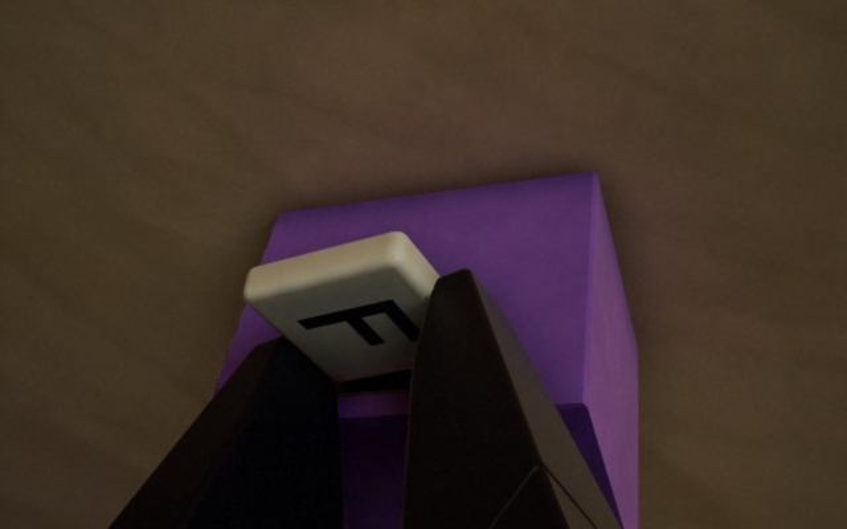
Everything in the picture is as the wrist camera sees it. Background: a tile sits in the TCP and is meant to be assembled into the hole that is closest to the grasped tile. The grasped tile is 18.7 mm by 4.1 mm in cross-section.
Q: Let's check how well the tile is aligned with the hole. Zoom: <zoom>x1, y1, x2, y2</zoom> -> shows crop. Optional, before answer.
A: <zoom>270, 130, 610, 470</zoom>
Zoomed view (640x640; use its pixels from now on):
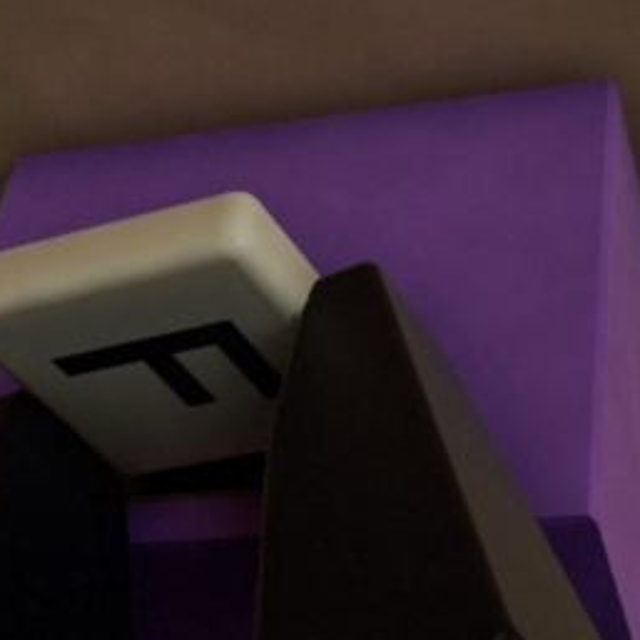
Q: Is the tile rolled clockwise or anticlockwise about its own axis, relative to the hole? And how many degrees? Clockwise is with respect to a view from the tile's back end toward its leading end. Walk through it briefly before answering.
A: Across its leading end, its midline runs from x=124, y=455 to x=403, y=400
Matched to the hole, that would run from x=123, y=455 to x=403, y=399
So it's rolled about 0°
Final answer: 0°
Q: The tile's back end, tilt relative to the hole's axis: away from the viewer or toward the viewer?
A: Toward
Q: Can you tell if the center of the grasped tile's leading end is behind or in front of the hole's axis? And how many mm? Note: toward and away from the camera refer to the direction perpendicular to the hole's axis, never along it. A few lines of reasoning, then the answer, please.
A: Leading end at x=258, y=428, hole at x=270, y=455
Gap along the axis ≈ 2.9 mm
Pushed straight in, it lands at x=273, y=459
Its miss has a component of 5.5 px toward the viewer
Scale that way ≈ 12.12 px/mm
Offset = 5.5 / 12.12 = 0.5 mm
Final answer: In front, 0.5 mm
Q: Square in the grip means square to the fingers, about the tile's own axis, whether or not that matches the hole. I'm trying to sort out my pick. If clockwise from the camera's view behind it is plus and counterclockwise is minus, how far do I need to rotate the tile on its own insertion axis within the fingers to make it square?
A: -9°
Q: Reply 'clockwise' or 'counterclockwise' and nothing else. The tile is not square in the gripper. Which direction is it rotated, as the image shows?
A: clockwise
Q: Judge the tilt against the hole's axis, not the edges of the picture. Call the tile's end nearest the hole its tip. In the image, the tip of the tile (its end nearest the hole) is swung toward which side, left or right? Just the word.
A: right
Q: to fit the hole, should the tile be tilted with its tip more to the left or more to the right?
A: left
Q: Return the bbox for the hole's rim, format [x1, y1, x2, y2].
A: [112, 411, 430, 498]
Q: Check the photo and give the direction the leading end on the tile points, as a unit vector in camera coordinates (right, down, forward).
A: [0.46, 0.56, 0.69]
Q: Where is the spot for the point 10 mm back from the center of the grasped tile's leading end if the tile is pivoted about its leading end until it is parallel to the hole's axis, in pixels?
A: x=204, y=312
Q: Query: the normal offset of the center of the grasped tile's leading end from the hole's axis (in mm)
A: 0.5 mm
